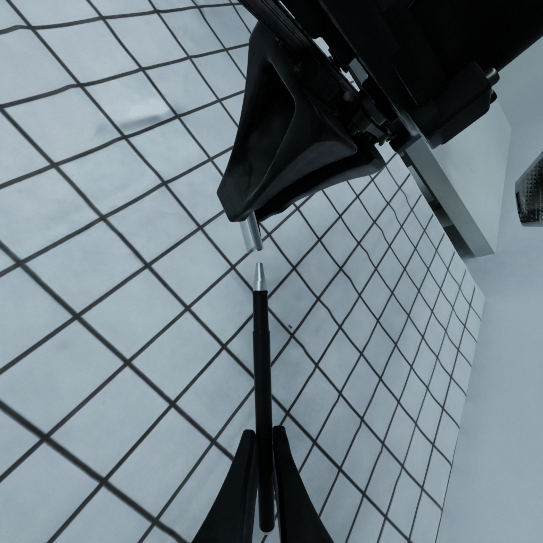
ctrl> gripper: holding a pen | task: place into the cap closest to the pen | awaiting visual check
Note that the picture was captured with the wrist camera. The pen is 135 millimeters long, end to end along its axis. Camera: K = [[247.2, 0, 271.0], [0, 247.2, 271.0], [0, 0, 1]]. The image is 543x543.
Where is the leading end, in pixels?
x=259, y=262
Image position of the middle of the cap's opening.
x=255, y=250
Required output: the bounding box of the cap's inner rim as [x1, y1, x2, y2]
[247, 248, 263, 253]
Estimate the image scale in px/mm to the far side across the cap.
0.3
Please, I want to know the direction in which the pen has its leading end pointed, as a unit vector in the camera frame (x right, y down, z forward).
[-0.03, -1.00, 0.09]
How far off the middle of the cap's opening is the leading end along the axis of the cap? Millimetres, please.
7 mm
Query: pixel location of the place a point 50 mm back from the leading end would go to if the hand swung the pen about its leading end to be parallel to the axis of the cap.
x=282, y=352
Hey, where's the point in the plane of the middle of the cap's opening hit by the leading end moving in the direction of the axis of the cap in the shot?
x=255, y=250
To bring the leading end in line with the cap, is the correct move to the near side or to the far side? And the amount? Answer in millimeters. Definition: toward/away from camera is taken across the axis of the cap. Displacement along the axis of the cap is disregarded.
Hard to tell from this view: probably between 10 mm to the near side and 5 mm to the far side. A closer look or another angle would help.
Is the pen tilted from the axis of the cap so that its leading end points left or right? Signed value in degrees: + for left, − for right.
-13
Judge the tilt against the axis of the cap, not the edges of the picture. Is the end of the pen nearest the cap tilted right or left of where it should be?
right
